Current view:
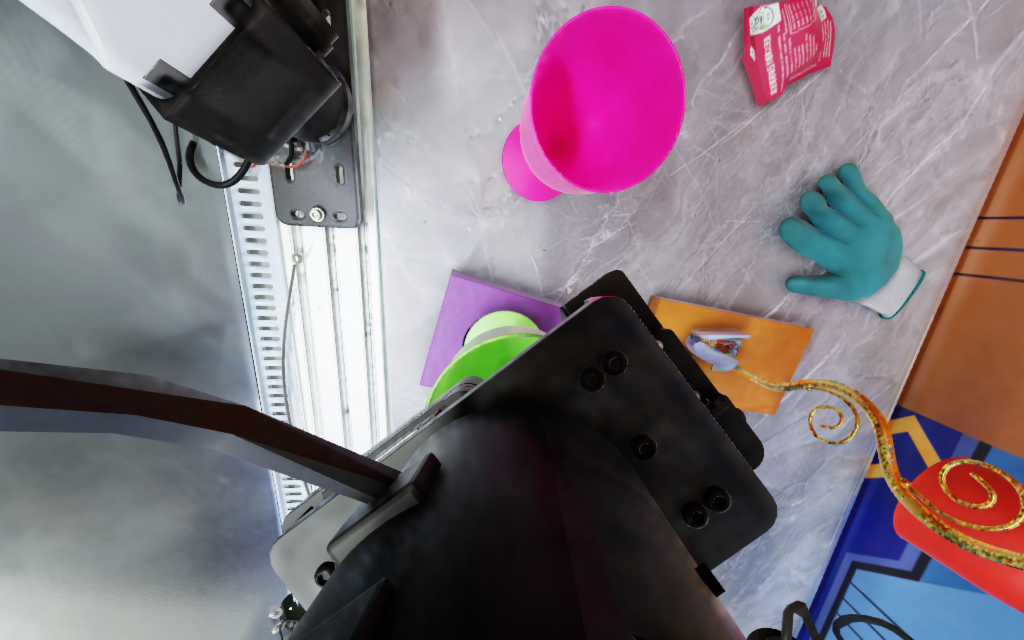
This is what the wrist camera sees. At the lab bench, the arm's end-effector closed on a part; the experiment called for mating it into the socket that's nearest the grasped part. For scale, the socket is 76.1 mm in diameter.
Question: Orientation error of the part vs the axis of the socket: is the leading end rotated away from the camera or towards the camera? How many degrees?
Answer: 11.2 degrees away
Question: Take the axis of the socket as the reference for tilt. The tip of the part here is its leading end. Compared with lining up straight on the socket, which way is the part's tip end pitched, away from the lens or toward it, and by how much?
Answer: Away from the lens, 11.2°
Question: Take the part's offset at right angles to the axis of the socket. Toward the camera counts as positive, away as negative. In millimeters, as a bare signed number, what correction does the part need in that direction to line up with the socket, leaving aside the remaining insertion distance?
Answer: -8.9
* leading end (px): (504, 351)
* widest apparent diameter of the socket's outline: 75 px
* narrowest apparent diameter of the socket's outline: 69 px
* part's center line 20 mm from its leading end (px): (505, 355)
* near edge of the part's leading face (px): (493, 312)
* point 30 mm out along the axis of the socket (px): (503, 359)
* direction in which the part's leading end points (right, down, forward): [-0.06, -0.11, 0.99]
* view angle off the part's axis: 11.8 degrees
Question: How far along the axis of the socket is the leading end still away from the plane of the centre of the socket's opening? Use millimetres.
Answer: Can't tell exactly from this far: roughly 5 to 40 mm. A closer look would help.
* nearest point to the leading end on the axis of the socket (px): (503, 360)
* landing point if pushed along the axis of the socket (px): (501, 339)
